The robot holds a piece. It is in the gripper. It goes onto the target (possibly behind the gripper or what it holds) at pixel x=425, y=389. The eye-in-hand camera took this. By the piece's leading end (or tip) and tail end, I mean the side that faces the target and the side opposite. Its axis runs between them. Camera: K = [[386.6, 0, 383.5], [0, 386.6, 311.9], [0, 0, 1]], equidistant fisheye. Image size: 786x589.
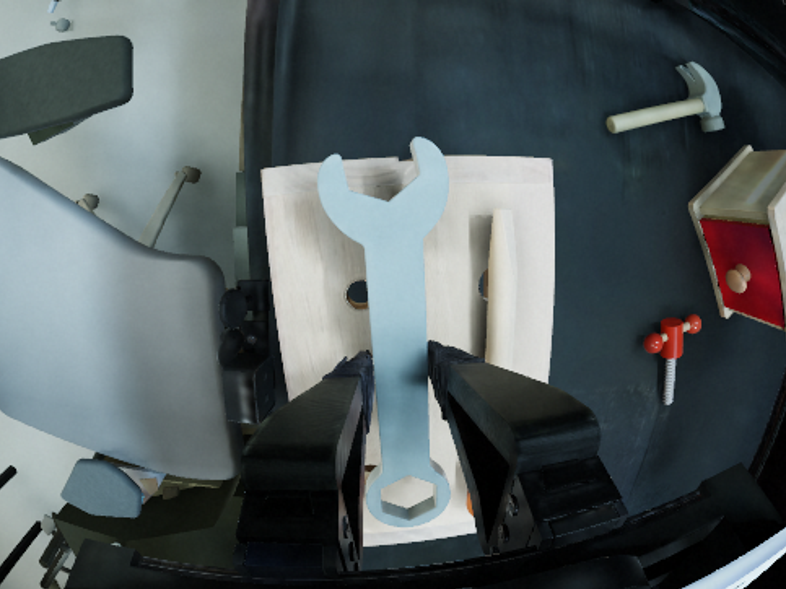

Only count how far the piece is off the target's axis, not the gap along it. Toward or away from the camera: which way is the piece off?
Toward the camera
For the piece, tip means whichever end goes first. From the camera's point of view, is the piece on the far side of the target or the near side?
The near side
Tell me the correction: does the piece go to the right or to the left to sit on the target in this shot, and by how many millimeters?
To the right, 5 millimeters
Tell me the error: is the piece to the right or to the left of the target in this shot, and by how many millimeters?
To the left, 5 millimeters
